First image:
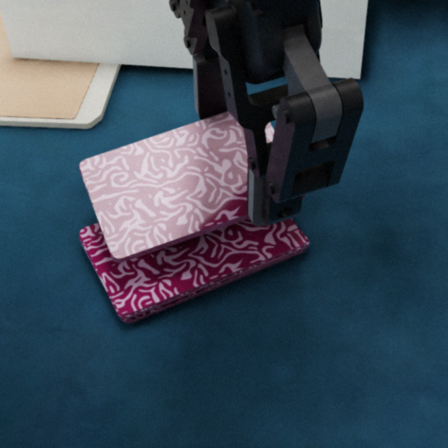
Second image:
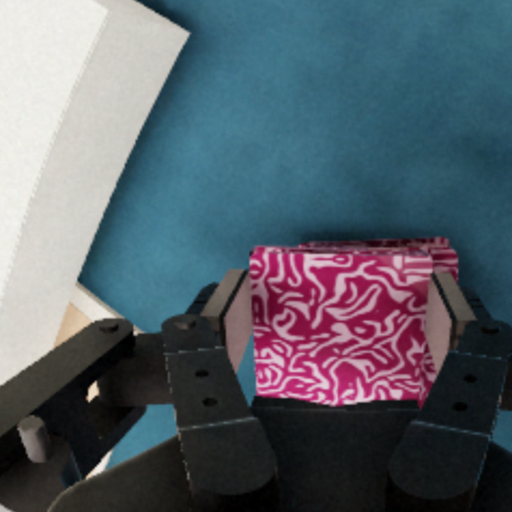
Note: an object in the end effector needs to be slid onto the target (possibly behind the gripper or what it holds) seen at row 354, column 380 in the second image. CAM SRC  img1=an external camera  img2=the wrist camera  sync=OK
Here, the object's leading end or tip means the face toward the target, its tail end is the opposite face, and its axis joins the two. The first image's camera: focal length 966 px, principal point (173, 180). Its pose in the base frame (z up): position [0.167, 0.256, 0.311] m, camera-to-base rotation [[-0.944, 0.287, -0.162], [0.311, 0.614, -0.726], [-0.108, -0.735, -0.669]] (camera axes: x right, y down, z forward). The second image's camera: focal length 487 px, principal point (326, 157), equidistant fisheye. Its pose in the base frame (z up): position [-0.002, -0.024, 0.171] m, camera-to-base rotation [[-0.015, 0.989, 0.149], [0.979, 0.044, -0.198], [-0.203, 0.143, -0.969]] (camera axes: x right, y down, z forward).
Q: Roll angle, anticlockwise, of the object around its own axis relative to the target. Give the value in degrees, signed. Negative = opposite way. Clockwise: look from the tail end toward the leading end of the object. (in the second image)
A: -5.0
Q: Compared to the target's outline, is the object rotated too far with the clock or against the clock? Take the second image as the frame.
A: with
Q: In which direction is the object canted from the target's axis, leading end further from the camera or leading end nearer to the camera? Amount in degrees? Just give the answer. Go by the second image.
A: 1.4° nearer
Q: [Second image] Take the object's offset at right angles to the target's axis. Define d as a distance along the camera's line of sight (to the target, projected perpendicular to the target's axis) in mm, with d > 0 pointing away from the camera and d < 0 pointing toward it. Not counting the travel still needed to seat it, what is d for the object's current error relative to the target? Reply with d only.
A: -4.1
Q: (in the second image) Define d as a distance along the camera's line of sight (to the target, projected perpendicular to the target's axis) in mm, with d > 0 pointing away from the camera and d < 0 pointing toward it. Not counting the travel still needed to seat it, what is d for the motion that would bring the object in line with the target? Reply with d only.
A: 4.1
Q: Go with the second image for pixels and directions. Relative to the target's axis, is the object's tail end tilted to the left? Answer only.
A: No
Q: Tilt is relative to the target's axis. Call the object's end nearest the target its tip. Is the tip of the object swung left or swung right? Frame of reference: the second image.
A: It's swung left.
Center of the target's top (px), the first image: (190, 236)
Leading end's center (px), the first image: (190, 181)
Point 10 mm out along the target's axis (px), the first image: (188, 220)
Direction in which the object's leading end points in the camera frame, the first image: [0.11, 0.61, 0.79]
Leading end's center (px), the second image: (336, 361)
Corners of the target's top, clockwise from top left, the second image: (297, 247), (458, 246), (450, 439), (315, 434)
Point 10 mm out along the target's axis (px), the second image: (377, 367)
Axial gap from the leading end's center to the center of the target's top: 18.6 mm
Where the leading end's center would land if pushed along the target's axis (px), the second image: (345, 335)
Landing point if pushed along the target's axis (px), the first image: (194, 212)
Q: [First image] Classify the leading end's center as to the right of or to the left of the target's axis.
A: Right
